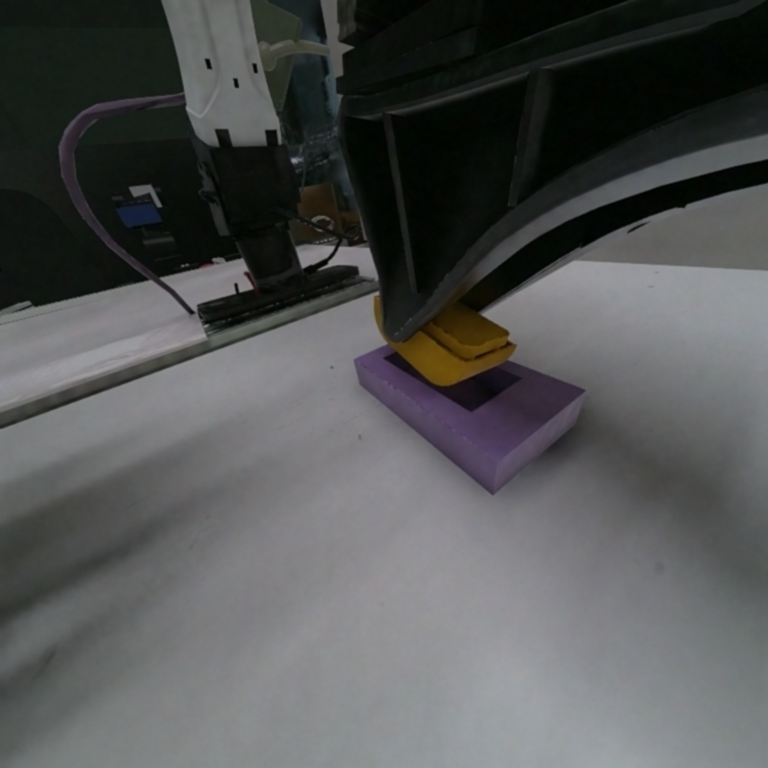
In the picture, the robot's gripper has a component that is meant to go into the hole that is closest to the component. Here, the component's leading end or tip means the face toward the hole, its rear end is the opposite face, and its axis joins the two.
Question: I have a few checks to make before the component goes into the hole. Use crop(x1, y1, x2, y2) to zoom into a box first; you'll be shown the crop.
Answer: crop(290, 230, 600, 540)
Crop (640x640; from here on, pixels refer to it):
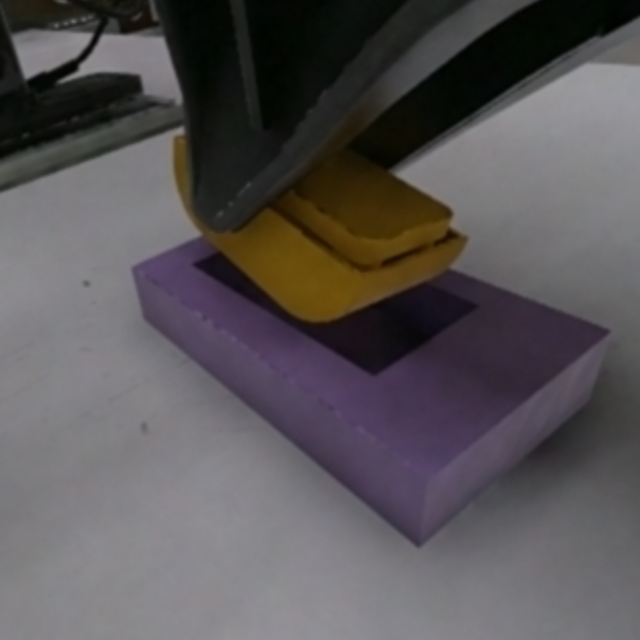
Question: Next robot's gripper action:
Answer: Swing the component's rear end 15.1 degrees left and 4.6 degrees farther from the camera, pivoting on its leading end. Move the component 6 mm right and 3 mm closer to the camera. Then guide it straight in.
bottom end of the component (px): (290, 251)
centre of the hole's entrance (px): (317, 282)
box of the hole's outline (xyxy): [190, 222, 480, 376]
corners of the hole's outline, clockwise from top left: (190, 264), (281, 222), (480, 305), (373, 376)
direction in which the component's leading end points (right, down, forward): [-0.10, 0.75, 0.66]
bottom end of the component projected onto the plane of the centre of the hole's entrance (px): (291, 277)
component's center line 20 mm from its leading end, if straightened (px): (285, 174)
